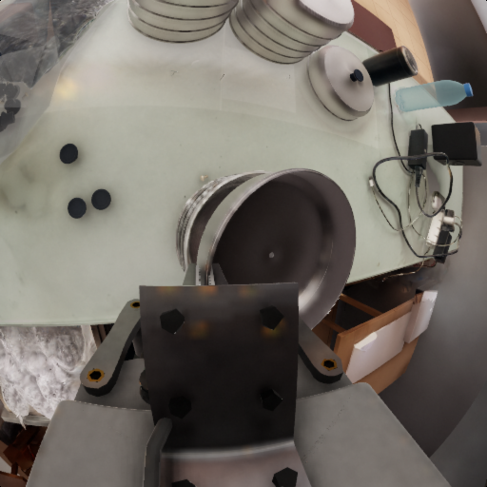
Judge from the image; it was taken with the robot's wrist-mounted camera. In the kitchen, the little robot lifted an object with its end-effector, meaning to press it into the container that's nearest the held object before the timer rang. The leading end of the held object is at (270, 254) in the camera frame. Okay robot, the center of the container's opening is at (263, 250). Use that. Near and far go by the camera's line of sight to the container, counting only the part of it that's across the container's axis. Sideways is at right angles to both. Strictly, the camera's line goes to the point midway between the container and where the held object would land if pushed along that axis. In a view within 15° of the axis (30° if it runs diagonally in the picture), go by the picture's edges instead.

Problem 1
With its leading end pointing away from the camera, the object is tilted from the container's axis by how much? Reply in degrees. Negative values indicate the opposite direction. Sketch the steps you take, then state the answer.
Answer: Leading end at (270, 254)
30 mm back along its center line: (291, 265)
If it were straight, that would be at (288, 262)
The difference has a component of 3.5 px farther from the camera
At about 0.94 px/mm, that's 3.5 / 0.94 = 3.7 mm
Its rear end leans asin(3.7 / 30) = 7° that way, so its leading end points closer to the camera
Final answer: -7
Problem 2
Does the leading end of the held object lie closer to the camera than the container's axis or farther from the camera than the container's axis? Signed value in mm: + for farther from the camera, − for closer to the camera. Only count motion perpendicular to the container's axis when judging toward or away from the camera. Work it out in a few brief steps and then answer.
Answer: Leading end at (270, 254), container at (263, 250)
Gap along the axis ≈ 18.4 mm
Pushed straight in, it lands at (261, 250)
Its miss has a component of 1.8 px closer to the camera
Scale that way ≈ 0.86 px/mm
Offset = 1.8 / 0.86 = 2.1 mm
Final answer: -2.1
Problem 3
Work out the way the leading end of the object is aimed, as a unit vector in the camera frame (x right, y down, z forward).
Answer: [-0.49, -0.26, 0.84]
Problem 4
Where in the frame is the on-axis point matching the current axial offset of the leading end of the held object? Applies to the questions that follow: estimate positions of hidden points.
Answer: (272, 254)
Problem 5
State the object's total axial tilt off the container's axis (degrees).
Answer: 7°
